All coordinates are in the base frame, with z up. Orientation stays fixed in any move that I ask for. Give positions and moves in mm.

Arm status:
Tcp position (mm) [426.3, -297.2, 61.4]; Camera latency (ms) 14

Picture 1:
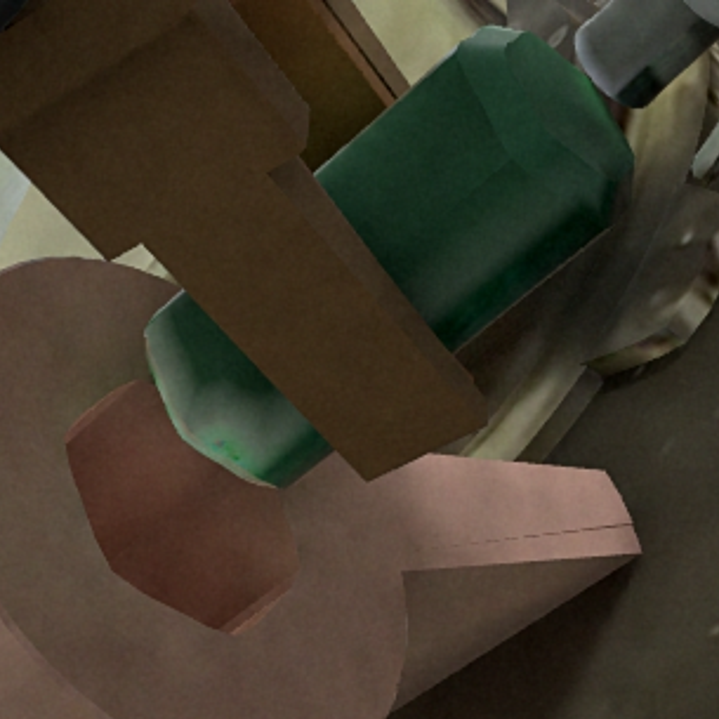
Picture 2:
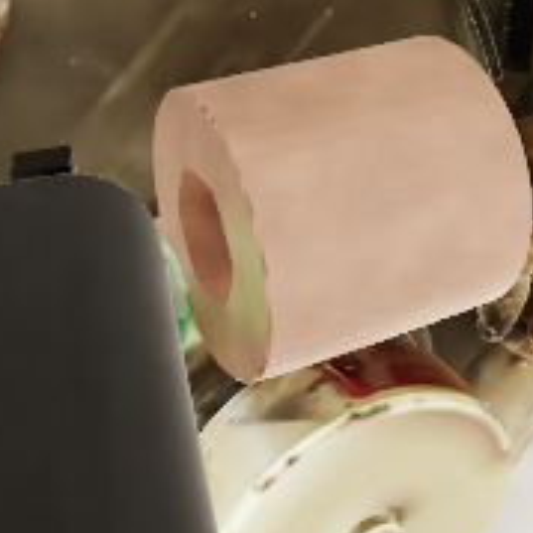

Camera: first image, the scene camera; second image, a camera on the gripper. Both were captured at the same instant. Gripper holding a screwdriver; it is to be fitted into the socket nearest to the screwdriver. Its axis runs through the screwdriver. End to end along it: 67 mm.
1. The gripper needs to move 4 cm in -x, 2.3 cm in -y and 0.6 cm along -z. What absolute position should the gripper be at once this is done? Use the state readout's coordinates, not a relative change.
[386.3, -320.2, 55.4]

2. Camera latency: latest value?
14 ms
